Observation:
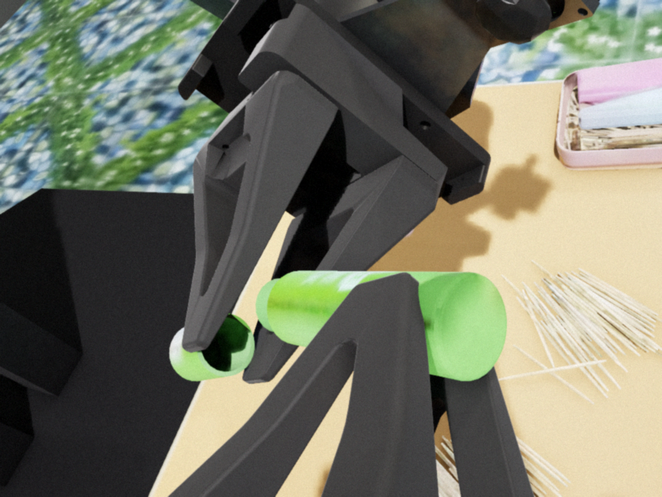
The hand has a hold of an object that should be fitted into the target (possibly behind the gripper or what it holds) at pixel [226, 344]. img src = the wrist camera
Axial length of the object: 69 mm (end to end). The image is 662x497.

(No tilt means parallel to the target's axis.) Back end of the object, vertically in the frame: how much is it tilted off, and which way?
12.2°, down

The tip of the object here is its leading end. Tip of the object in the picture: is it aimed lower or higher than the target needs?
higher

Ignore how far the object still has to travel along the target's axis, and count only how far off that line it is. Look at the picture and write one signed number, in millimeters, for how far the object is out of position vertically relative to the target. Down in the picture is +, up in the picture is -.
-6.1 mm

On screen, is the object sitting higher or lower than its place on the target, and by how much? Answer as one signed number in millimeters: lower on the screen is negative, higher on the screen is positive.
+6.1 mm

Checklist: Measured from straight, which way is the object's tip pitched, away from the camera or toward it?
The tip is pitched 2.9° away from the camera.

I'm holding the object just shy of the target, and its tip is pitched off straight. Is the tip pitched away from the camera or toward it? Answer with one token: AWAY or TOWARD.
AWAY

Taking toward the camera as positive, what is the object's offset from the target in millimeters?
-6.5 mm
